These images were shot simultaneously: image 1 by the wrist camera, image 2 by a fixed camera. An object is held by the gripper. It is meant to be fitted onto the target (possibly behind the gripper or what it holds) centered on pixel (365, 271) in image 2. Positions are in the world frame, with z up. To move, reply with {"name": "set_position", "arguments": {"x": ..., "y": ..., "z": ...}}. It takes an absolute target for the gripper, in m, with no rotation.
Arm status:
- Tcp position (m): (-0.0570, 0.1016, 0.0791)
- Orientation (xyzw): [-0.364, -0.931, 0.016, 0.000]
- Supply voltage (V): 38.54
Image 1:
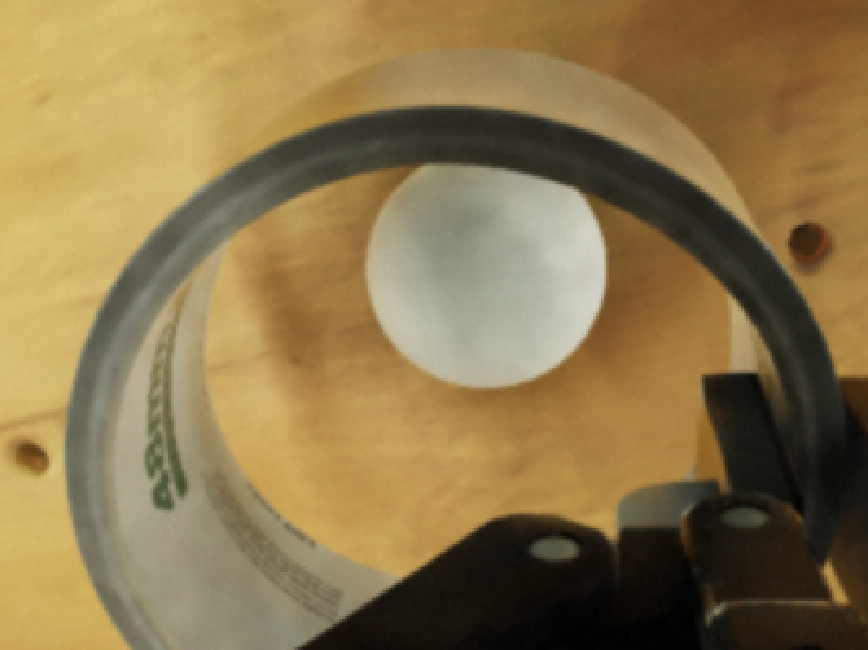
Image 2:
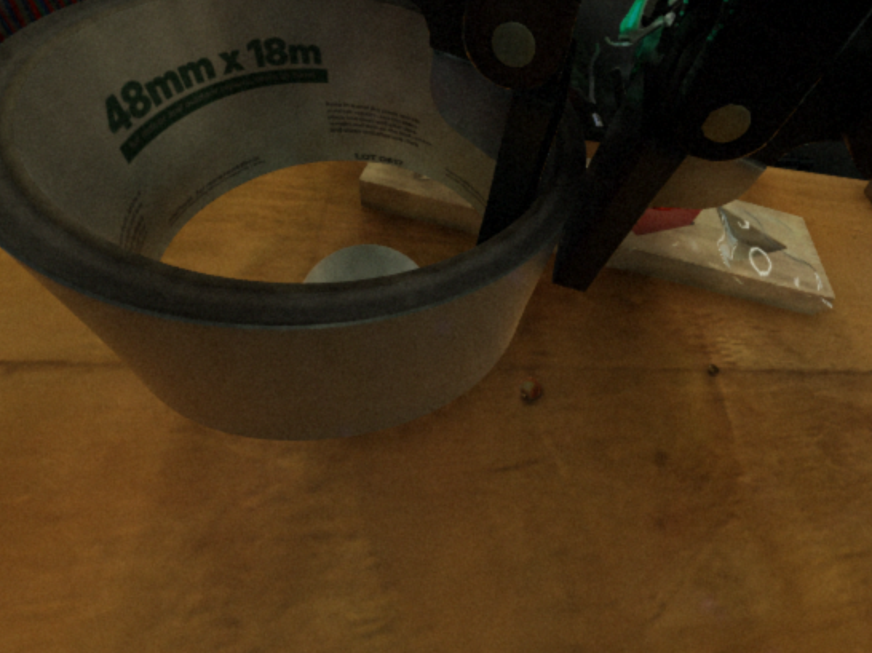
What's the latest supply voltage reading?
38.54 V
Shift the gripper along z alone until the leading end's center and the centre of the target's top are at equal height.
{"name": "set_position", "arguments": {"x": -0.0570, "y": 0.1016, "z": 0.0696}}
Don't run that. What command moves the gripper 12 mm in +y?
{"name": "set_position", "arguments": {"x": -0.0570, "y": 0.1136, "z": 0.0791}}
